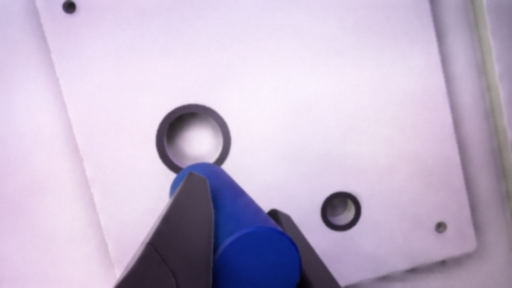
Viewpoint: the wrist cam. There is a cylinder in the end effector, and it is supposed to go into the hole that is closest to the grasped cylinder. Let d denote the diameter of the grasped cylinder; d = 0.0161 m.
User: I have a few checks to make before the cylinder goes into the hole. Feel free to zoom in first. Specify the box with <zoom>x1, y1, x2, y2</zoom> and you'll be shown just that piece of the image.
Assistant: <zoom>70, 8, 350, 288</zoom>
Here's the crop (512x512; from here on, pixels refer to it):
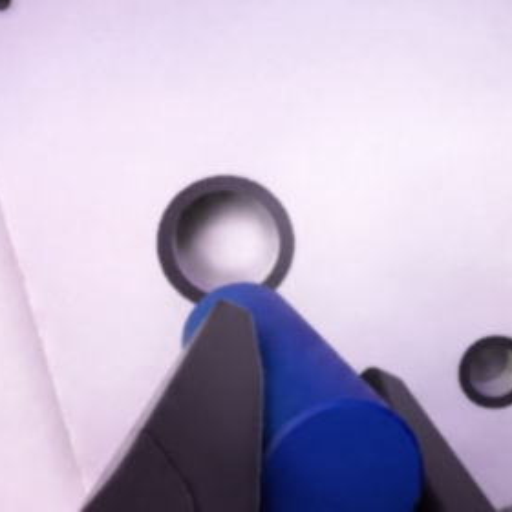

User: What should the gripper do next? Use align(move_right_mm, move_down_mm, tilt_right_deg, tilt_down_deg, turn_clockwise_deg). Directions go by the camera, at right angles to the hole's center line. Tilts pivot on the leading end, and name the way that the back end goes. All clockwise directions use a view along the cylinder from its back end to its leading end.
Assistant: align(-2.9, -9.4, -12, -4, 0)
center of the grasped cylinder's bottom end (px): (240,339)
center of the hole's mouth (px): (225,243)
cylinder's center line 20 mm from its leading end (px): (273,385)
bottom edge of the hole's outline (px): (226,296)
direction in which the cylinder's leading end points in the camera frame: [-0.28, -0.19, 0.94]
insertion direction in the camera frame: [-0.07, -0.13, 0.99]
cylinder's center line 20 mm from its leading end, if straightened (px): (237,377)
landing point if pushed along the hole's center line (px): (244,301)
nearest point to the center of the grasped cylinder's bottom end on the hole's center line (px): (218,271)
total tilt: 13 deg
